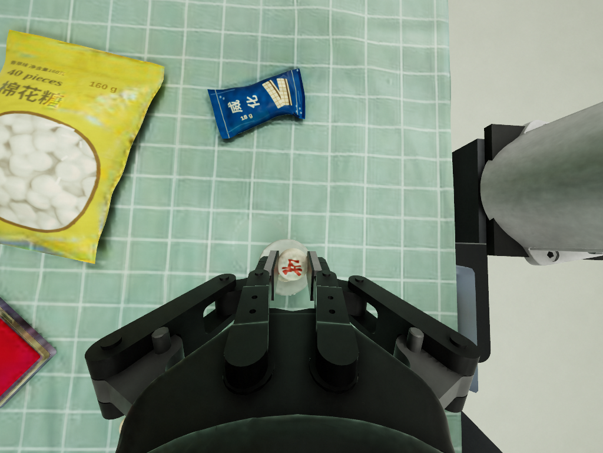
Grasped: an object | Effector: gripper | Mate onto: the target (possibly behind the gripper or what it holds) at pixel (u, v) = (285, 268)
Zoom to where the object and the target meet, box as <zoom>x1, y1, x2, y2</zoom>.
<zoom>230, 220, 330, 320</zoom>
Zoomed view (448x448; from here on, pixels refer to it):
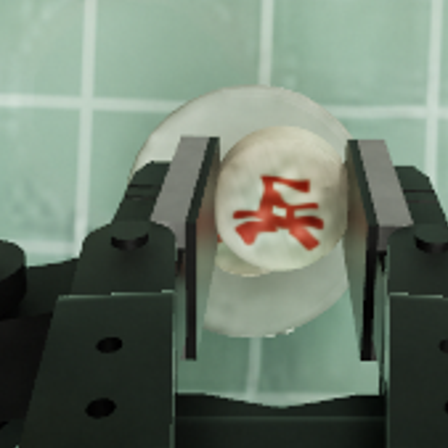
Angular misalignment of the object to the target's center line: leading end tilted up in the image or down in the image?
Up
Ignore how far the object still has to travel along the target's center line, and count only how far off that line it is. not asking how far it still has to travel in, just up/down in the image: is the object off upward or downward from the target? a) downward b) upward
b
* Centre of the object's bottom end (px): [282, 186]
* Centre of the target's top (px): [250, 216]
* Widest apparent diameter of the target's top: 121 px
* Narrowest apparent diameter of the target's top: 118 px
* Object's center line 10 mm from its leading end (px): [281, 208]
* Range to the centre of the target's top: 18.0 cm
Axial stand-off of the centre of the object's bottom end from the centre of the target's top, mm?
Can't tell exactly from nearly end-on: roughly 5 to 24 mm. A side view would help.
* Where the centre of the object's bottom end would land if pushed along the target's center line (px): [282, 176]
